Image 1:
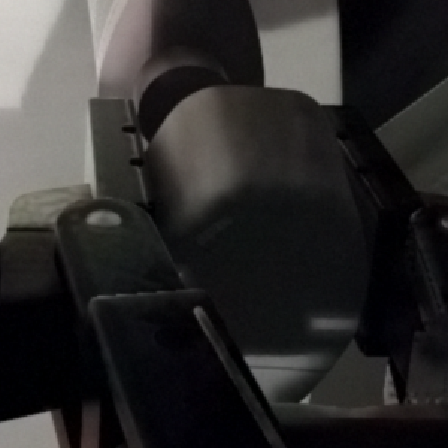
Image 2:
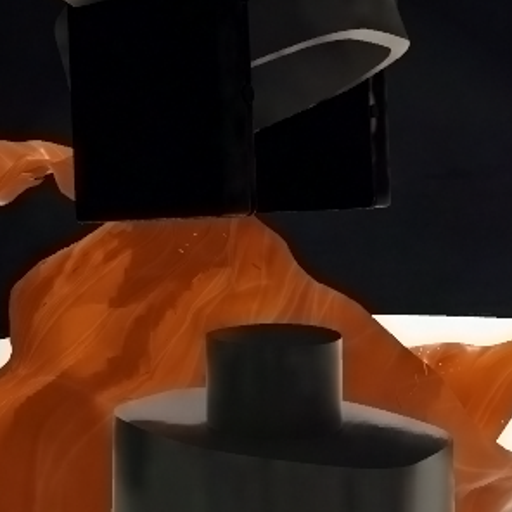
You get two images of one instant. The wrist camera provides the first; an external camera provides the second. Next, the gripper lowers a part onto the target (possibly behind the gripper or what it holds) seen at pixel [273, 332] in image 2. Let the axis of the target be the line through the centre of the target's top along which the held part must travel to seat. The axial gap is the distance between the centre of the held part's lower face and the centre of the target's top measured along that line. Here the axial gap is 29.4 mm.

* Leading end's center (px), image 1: [230, 203]
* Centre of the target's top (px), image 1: [188, 113]
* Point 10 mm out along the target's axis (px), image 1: [195, 134]
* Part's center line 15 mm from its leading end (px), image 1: [245, 282]
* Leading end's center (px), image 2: [241, 109]
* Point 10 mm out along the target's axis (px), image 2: [273, 257]
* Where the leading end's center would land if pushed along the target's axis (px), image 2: [241, 333]
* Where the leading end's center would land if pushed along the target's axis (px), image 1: [204, 131]
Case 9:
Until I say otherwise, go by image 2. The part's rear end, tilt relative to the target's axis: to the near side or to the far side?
Far side
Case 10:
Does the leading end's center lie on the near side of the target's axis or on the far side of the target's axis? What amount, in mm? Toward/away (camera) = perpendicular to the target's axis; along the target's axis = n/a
0.8 mm to the near side
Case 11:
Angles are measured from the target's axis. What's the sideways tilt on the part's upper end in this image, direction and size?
Left, 17°
